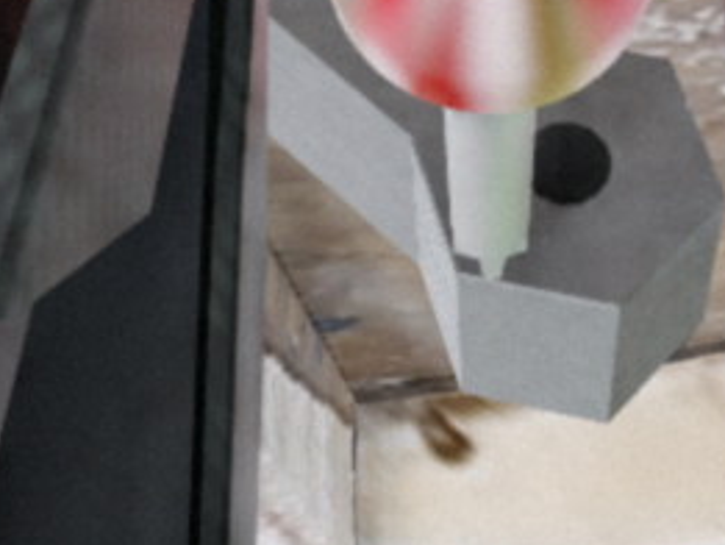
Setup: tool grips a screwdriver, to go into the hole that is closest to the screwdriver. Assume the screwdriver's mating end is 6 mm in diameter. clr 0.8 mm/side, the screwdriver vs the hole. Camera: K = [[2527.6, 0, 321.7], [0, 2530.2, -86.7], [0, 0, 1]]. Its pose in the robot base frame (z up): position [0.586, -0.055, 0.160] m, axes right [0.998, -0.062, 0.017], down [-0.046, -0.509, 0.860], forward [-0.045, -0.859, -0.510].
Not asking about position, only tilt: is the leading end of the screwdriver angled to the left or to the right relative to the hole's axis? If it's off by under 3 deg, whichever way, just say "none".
none
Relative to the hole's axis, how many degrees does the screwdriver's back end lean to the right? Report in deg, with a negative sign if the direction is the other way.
1
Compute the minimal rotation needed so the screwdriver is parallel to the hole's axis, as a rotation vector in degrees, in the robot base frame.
[-11, 0, 0]
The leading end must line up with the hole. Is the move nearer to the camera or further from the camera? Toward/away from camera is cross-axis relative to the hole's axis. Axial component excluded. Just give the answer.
further
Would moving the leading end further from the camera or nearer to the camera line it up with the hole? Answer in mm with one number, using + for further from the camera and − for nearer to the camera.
8.9
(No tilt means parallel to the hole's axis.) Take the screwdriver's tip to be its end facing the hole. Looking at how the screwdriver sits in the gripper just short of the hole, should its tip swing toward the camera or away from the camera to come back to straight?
Its tip should swing 11° toward the camera.
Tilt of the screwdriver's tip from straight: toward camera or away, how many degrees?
Away, 11°
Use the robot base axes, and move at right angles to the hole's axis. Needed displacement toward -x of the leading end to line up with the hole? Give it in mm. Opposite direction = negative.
-6.7
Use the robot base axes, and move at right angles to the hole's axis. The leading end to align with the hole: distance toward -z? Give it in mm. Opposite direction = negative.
8.4
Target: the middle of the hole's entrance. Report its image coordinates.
(565, 163)
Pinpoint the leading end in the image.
(490, 253)
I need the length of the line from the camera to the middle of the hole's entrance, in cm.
21.3 cm
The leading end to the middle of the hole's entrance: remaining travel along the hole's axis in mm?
1.5 mm
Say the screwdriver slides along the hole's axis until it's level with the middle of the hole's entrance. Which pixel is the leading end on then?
(490, 260)
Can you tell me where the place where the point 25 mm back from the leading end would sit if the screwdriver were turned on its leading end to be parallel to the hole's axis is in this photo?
(488, 118)
